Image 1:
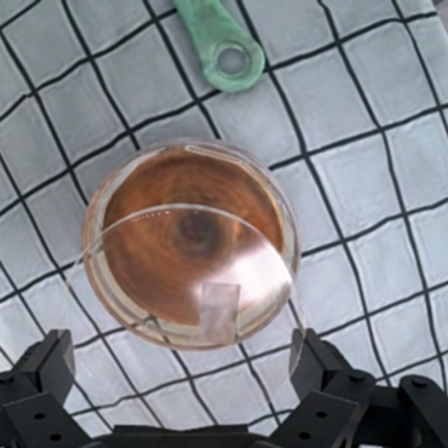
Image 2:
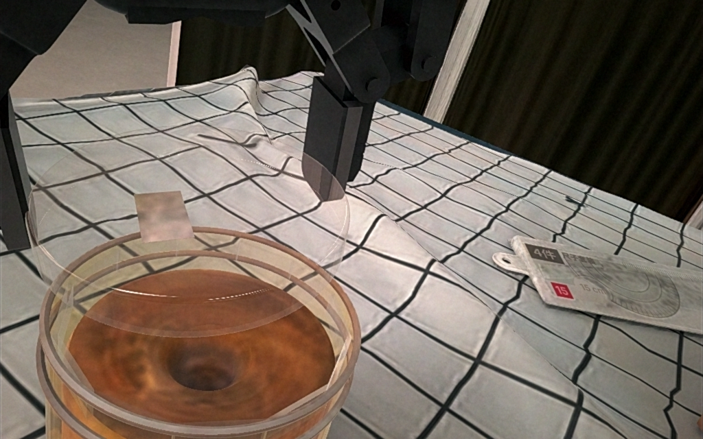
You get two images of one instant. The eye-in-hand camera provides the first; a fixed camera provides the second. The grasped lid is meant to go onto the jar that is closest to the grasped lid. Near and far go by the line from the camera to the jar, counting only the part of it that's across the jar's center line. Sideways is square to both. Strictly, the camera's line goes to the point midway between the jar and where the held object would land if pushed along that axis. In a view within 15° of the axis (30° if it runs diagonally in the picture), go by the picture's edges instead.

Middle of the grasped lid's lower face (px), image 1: (181, 323)
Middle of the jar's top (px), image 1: (187, 255)
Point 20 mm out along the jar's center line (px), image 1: (178, 274)
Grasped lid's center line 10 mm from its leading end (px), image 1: (181, 335)
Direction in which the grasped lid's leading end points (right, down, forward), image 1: [-0.05, -0.33, 0.94]
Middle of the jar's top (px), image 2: (216, 304)
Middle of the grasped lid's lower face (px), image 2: (201, 226)
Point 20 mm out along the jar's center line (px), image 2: (226, 243)
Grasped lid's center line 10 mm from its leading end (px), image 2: (201, 198)
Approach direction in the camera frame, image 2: [-0.26, 0.86, 0.45]
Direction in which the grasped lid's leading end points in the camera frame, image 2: [-0.17, 0.80, 0.57]
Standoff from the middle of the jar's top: 11.8 mm
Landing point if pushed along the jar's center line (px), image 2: (196, 258)
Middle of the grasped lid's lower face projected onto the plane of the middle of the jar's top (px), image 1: (186, 308)
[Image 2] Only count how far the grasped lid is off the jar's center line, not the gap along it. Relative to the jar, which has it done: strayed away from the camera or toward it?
away
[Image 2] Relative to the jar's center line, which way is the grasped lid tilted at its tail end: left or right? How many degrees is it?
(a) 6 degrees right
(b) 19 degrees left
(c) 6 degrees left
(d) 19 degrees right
c
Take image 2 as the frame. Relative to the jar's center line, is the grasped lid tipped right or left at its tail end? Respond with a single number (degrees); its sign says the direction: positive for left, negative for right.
6
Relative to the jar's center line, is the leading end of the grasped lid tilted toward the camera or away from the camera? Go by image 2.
Away
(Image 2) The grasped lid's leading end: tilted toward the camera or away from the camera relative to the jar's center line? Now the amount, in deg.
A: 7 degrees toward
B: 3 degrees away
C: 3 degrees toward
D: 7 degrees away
D
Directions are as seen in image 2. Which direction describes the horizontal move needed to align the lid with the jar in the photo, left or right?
Right
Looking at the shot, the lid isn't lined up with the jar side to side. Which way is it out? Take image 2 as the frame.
Left
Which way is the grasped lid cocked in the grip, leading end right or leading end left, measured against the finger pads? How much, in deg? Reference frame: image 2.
0 degrees
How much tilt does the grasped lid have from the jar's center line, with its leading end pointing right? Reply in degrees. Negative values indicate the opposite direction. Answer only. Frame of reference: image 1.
-7
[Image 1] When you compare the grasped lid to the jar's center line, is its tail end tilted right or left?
Right
